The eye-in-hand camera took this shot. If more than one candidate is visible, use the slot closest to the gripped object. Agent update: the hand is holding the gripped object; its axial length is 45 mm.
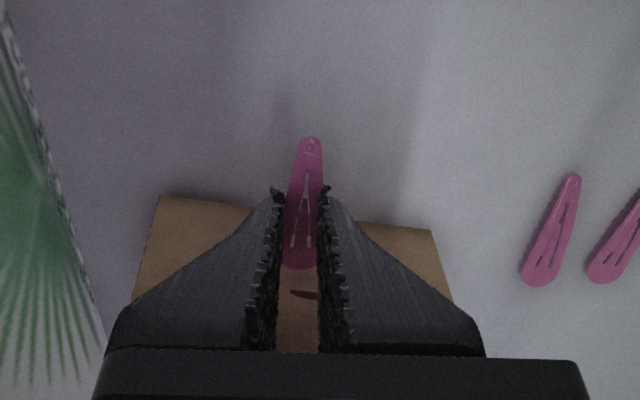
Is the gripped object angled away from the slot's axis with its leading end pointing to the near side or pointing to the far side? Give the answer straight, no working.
far side
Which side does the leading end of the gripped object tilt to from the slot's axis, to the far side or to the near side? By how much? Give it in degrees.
11° to the far side
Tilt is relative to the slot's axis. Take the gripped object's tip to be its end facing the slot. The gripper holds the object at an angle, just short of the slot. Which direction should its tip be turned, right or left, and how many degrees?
Left, 4 degrees
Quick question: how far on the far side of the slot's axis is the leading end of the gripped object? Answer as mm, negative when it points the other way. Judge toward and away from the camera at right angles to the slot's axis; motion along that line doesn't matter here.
2.4
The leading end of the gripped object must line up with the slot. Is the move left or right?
right
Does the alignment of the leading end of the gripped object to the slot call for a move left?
no
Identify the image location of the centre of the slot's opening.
(314, 295)
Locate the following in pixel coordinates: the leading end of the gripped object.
(298, 269)
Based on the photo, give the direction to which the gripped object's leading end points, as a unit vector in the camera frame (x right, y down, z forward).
[-0.09, 0.73, 0.68]
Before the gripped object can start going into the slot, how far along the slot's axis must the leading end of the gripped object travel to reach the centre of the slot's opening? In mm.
5.9 mm
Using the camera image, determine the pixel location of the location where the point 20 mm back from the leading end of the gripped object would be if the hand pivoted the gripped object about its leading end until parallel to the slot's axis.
(310, 209)
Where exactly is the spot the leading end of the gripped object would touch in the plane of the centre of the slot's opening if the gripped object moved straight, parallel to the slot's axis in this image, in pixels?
(294, 286)
